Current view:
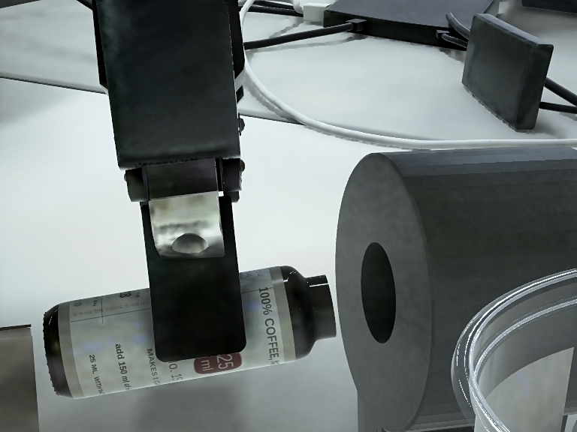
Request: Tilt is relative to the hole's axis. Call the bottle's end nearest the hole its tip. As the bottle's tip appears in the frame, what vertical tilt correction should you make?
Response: Tip tilted down

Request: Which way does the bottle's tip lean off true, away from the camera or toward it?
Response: Toward

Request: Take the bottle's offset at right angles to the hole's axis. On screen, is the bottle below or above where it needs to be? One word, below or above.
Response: below

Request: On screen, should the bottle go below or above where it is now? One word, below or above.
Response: above

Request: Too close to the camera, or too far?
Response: Too far.

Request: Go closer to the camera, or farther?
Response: Closer.

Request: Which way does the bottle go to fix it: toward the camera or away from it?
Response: Toward the camera, 2.8 mm.
